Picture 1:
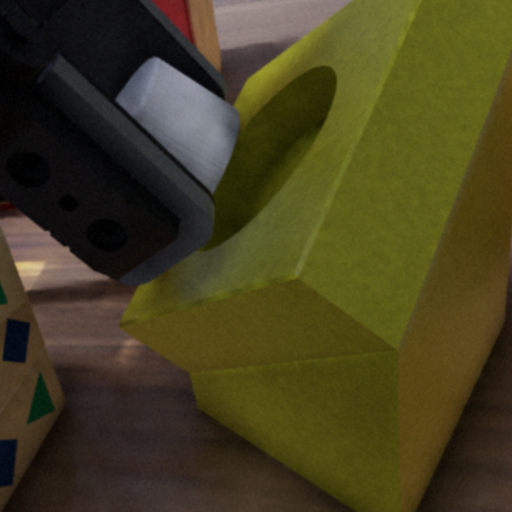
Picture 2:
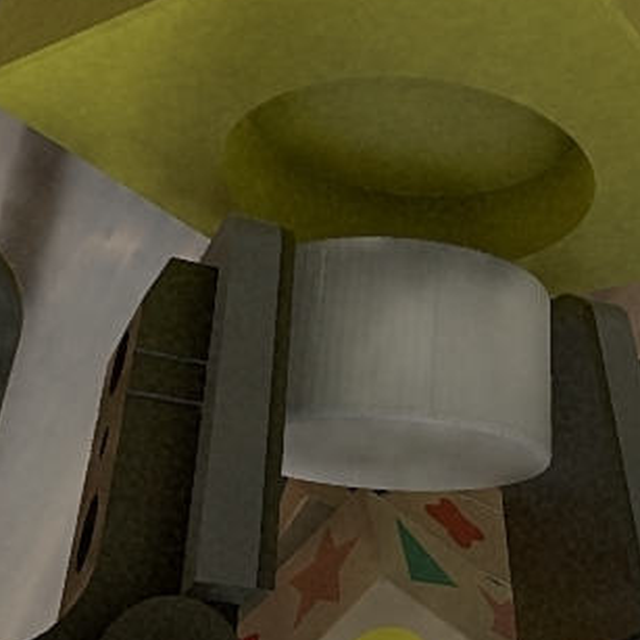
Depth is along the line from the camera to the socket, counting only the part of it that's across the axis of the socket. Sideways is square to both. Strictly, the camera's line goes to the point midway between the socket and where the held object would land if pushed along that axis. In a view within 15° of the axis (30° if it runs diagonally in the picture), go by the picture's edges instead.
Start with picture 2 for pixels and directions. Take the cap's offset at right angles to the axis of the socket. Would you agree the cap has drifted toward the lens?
No
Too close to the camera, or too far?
Too far.
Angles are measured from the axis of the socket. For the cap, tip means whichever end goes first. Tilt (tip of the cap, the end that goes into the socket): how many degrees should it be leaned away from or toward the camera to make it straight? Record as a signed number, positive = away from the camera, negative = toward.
4.5°
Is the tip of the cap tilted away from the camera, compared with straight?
No
